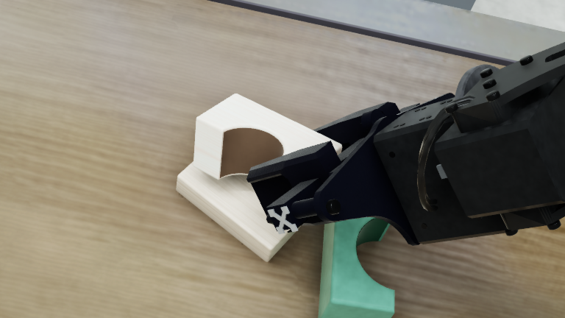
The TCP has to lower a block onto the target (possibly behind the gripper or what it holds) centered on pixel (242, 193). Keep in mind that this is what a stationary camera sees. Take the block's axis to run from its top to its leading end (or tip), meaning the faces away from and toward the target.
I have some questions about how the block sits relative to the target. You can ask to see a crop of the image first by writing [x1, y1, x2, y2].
[110, 10, 410, 310]
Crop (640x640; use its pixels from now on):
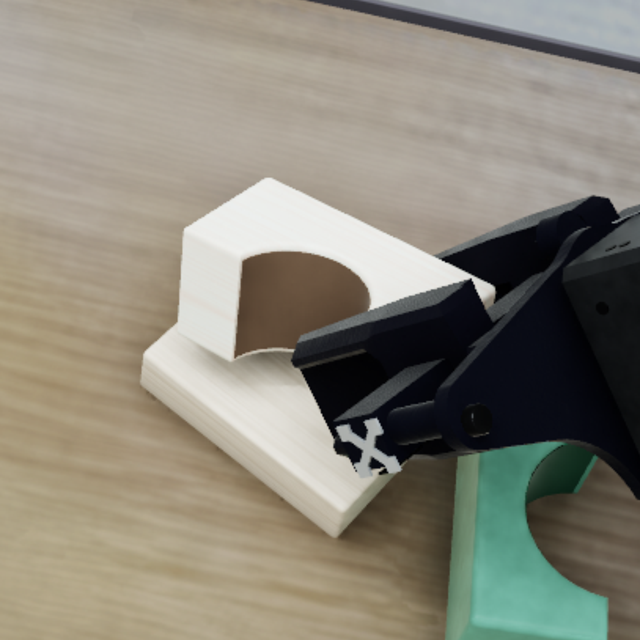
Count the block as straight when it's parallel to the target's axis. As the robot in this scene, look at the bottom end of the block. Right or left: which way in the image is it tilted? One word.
right
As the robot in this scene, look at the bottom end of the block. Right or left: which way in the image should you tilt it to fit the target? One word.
left
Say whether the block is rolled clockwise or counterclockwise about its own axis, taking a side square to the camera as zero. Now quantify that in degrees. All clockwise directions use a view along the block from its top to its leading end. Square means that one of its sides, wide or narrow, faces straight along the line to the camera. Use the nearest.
31° clockwise
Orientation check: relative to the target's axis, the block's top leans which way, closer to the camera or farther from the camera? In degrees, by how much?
18° farther
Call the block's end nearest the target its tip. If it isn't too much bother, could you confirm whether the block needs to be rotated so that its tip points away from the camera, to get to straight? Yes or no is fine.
Yes
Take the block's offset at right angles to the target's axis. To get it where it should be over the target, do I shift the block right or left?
left
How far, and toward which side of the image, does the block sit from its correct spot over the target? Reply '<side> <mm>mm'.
right 8.0mm
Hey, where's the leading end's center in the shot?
[326, 364]
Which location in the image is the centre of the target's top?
[281, 391]
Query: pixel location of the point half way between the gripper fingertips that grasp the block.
[368, 361]
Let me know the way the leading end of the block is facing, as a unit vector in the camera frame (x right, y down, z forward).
[-0.12, 0.80, 0.59]
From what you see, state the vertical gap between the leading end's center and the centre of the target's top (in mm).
12.9
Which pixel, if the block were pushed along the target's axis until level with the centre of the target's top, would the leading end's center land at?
[318, 395]
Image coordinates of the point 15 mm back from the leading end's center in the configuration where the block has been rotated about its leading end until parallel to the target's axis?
[337, 326]
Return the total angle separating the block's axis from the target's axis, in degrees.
19
